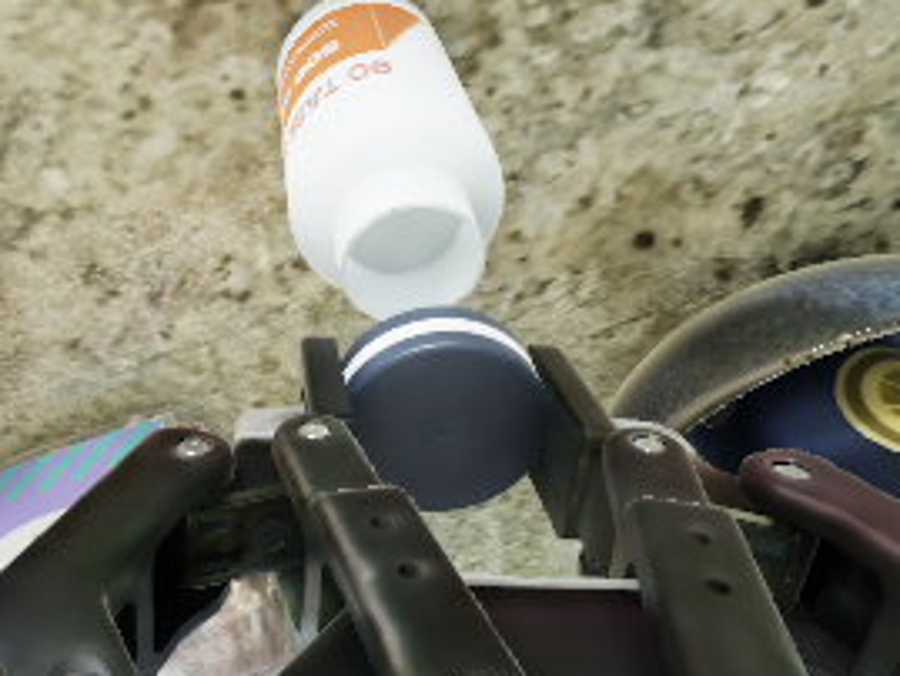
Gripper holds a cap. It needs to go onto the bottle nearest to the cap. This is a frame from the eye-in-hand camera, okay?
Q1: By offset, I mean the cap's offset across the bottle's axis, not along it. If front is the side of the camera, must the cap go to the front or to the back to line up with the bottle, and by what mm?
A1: To the front, 10 mm.
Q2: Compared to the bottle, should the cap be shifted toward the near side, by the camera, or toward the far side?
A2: Toward the near side, 10 mm.
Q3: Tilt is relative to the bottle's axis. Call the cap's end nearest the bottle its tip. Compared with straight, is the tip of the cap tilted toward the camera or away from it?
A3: The tip is tilted 10° away from the camera.
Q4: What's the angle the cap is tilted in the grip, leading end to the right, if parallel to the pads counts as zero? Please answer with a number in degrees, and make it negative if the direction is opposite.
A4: 0
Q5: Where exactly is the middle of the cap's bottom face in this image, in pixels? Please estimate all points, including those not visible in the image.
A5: [431, 392]
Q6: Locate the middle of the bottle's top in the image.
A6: [412, 265]
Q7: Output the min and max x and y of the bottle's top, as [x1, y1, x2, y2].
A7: [339, 202, 485, 322]
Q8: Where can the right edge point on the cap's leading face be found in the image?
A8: [532, 366]
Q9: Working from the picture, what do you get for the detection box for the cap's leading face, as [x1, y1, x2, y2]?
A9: [332, 304, 533, 469]
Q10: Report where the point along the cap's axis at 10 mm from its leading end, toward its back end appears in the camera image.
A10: [439, 421]
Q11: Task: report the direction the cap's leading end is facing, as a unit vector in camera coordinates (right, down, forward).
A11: [0.03, -0.54, 0.84]
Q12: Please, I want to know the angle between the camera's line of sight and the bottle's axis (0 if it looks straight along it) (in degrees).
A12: 37 degrees
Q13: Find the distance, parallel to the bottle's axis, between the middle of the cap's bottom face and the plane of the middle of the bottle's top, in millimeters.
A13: 29 mm
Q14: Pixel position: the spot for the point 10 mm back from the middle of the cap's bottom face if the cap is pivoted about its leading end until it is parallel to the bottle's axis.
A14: [440, 428]
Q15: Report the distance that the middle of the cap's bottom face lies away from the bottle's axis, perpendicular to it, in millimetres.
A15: 11 mm
